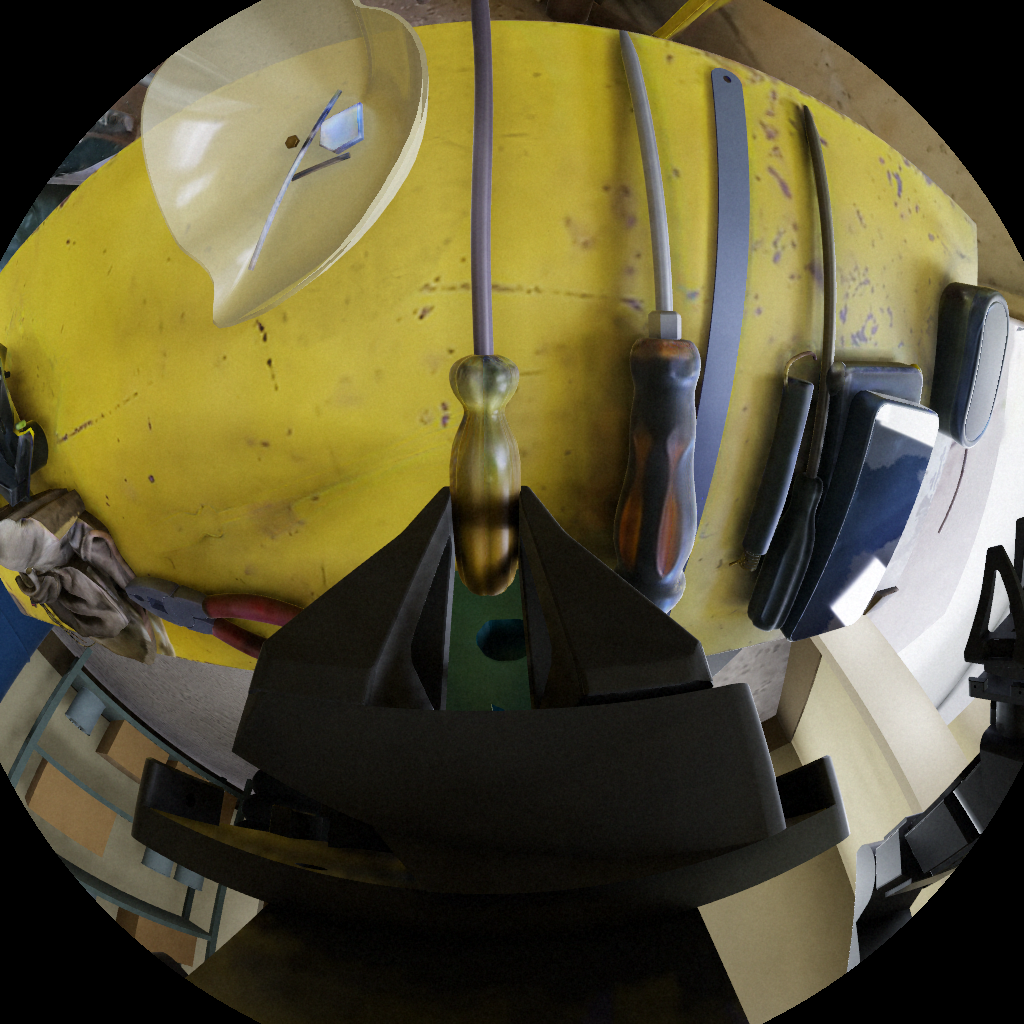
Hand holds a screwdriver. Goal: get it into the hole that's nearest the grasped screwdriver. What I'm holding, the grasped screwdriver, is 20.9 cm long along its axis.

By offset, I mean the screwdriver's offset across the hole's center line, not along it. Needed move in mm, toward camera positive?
-3.1 mm

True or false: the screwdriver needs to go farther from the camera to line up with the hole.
True

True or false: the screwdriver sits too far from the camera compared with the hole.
False

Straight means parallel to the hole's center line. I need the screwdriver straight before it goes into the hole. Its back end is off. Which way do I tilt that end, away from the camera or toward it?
Toward the camera.

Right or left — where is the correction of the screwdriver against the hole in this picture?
Right

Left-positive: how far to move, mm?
-5.5 mm

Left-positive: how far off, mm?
5.5 mm
